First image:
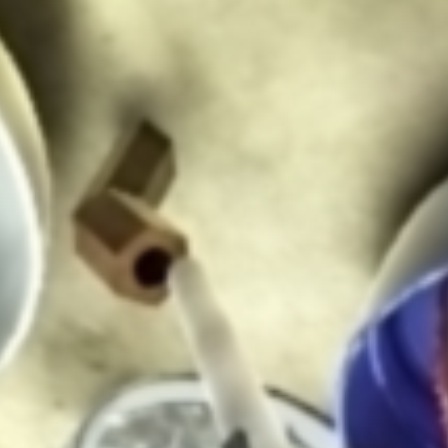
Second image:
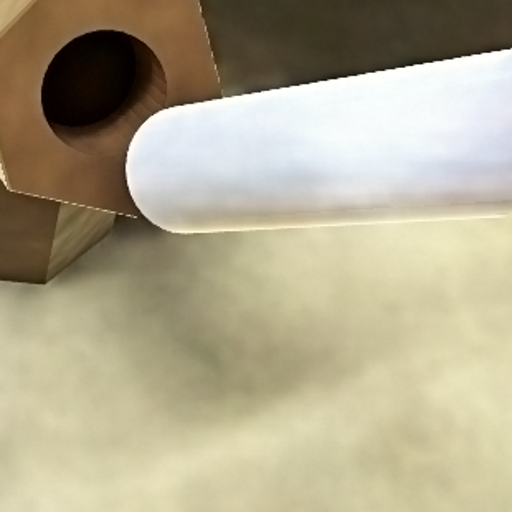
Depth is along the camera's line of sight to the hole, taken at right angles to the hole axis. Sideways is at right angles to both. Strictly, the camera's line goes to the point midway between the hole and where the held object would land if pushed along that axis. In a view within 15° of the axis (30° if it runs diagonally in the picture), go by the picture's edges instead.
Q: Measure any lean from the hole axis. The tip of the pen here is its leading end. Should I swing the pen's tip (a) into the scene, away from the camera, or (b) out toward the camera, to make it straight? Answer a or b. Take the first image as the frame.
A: b
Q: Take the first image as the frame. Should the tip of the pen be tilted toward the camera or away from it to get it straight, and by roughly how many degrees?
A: Toward the camera, 18°
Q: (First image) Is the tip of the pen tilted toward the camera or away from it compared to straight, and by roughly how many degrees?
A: Away from the camera, 18°
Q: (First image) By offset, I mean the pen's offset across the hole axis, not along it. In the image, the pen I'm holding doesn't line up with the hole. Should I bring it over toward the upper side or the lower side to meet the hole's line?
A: lower
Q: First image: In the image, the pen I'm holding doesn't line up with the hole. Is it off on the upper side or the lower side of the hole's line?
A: upper
